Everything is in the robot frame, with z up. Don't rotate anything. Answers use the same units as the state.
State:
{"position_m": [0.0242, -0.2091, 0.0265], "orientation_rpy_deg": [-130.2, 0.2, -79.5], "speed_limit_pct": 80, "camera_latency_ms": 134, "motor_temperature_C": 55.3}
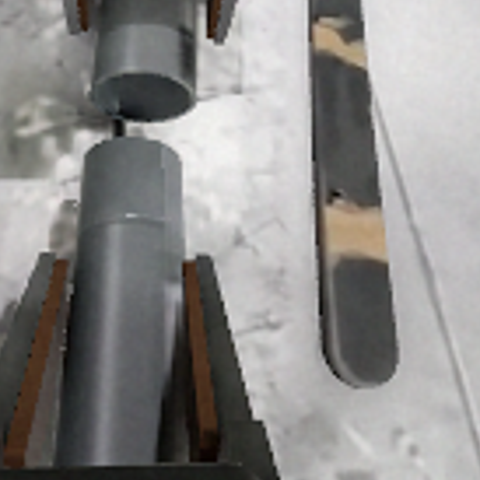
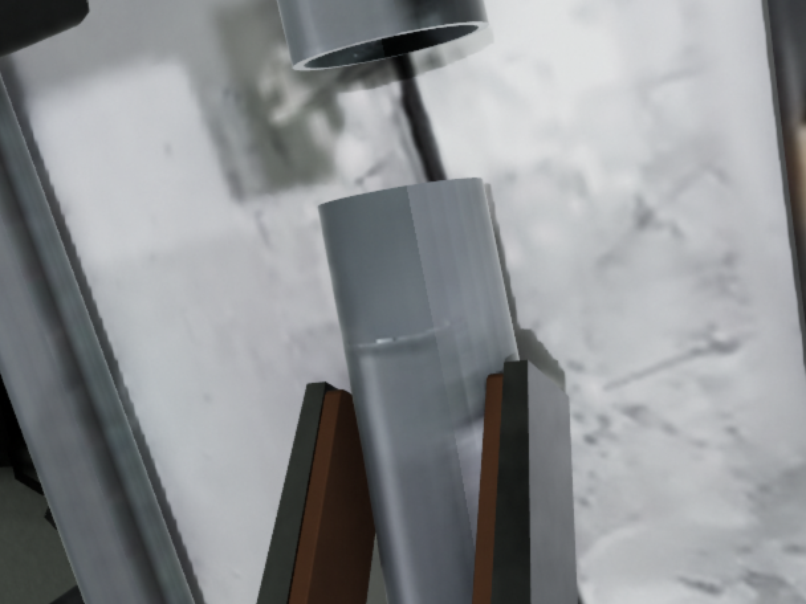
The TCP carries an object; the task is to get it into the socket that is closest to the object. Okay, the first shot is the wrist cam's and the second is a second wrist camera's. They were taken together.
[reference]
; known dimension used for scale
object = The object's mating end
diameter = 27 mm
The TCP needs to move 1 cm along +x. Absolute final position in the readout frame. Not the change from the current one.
[0.0342, -0.2091, 0.0265]
